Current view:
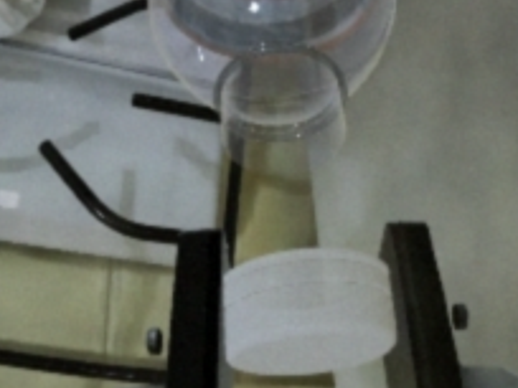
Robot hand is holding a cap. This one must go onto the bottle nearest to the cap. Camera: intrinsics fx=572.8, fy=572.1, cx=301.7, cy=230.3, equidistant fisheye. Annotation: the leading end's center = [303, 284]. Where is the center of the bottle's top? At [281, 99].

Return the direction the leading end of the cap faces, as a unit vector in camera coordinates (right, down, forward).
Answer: [-0.10, -0.89, 0.45]
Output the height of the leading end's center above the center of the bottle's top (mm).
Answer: 43.4 mm
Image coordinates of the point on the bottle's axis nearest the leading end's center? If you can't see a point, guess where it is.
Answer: [298, 285]
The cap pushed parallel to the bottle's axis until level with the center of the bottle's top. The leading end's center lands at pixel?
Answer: [285, 98]
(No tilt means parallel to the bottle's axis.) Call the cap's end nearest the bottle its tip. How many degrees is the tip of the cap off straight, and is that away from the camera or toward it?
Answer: 5°, toward the camera
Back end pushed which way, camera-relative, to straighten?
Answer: Toward the camera.
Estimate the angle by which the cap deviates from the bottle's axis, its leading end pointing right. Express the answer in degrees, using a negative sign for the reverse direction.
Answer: 0
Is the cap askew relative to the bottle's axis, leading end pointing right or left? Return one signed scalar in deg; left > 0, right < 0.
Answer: 0
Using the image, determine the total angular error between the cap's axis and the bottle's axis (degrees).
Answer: 5 degrees
